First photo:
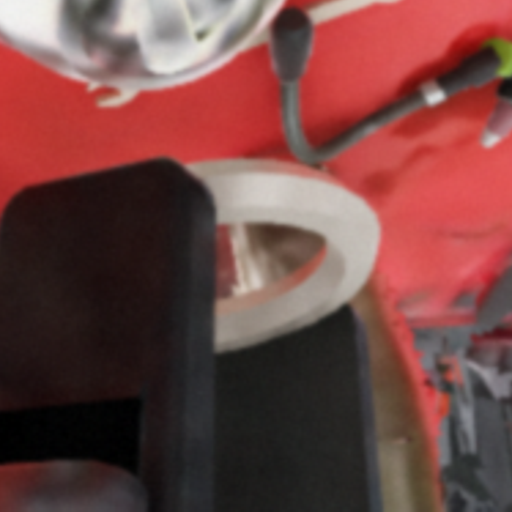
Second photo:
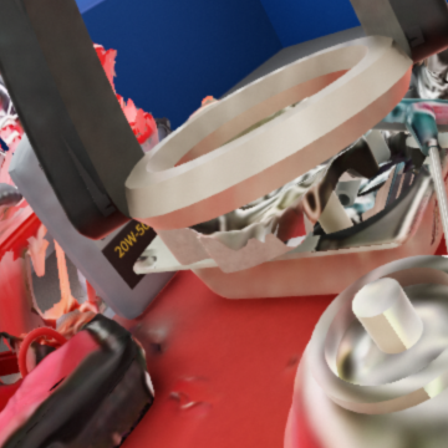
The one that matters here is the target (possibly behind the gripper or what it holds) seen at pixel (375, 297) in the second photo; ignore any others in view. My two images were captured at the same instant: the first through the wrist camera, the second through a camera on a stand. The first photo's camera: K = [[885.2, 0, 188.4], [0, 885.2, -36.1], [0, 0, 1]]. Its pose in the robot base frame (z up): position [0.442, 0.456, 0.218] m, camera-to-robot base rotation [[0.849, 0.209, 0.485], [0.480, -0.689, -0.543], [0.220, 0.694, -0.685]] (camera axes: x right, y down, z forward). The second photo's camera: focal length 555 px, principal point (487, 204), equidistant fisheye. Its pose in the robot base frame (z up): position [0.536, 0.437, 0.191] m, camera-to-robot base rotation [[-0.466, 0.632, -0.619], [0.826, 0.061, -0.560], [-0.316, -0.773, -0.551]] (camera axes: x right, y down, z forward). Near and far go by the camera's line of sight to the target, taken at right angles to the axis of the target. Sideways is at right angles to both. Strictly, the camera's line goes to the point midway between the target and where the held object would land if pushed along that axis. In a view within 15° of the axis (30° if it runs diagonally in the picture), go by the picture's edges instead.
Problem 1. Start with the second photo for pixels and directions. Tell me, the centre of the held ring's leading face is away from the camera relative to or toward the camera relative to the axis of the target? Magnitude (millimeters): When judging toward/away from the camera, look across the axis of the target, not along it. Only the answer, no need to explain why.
away, 2.8 mm
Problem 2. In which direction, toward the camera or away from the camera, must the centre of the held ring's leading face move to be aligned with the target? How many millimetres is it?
toward, 2.8 mm
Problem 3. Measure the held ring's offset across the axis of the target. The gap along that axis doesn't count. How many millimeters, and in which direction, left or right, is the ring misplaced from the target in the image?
0.9 mm, left
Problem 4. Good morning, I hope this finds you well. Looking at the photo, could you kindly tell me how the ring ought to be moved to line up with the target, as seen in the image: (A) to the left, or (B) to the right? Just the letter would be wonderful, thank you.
B
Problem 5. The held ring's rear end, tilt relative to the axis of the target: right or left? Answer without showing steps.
right
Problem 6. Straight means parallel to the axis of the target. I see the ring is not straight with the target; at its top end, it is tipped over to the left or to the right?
It is tipped to the right.
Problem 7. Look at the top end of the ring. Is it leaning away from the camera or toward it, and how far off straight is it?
Away from the camera, 4 degrees
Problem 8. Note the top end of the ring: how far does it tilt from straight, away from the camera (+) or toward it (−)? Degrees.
4°
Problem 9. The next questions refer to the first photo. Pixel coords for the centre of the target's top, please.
(171, 55)
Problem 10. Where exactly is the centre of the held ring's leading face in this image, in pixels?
(203, 246)
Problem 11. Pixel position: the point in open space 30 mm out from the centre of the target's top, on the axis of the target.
(224, 252)
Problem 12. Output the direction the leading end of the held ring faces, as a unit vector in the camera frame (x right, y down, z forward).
[-0.14, -0.71, 0.69]
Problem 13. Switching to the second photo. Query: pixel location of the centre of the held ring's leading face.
(273, 139)
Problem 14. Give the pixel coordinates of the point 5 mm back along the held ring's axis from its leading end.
(255, 105)
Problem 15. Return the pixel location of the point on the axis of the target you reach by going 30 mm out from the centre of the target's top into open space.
(273, 126)
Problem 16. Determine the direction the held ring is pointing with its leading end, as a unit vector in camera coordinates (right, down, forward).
[0.33, 0.81, 0.48]
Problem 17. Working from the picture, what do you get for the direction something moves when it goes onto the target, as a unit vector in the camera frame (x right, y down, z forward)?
[0.32, 0.77, 0.55]
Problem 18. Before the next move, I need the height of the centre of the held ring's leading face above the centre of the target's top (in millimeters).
27.6 mm
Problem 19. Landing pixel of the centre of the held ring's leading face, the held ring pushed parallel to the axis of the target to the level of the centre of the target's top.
(365, 290)
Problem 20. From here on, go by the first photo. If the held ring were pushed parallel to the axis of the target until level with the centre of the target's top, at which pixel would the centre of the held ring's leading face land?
(158, 67)
